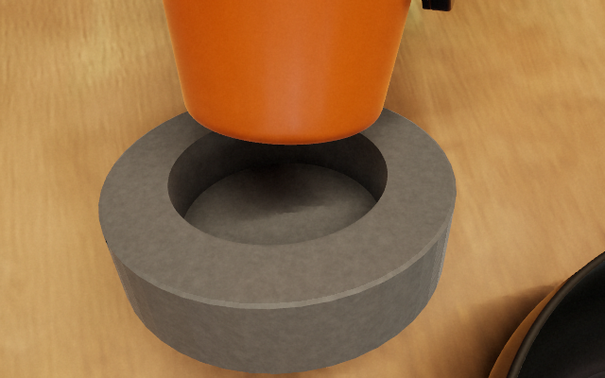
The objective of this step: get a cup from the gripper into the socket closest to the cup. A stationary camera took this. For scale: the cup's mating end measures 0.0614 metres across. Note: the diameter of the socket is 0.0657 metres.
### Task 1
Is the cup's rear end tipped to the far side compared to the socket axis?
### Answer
Yes
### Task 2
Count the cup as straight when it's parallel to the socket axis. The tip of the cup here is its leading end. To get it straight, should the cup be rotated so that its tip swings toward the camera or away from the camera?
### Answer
Away from the camera
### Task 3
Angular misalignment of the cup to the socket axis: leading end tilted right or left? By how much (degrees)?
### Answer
Left, 5 deg
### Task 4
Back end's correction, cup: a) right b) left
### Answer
b
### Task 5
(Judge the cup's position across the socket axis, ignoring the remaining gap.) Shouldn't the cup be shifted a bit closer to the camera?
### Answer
Yes
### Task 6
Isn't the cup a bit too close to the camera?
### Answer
No
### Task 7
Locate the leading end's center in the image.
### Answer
(283, 112)
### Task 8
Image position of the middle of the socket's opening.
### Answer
(277, 169)
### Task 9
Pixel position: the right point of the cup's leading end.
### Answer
(374, 113)
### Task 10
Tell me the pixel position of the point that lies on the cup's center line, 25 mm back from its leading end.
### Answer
(286, 24)
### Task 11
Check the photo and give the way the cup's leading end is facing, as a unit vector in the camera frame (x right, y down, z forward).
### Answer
[-0.04, 0.88, 0.47]
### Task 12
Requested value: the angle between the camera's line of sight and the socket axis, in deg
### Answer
55 deg
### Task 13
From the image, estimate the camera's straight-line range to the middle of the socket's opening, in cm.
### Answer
15.2 cm
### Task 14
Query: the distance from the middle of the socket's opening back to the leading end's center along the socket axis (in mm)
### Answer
15.4 mm
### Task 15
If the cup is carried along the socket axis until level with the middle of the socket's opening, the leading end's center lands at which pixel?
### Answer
(286, 155)
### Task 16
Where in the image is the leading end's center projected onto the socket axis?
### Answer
(274, 124)
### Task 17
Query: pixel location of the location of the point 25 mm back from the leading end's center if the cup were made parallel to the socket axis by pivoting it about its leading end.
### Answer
(278, 28)
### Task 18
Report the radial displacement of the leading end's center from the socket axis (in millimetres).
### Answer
7.7 mm
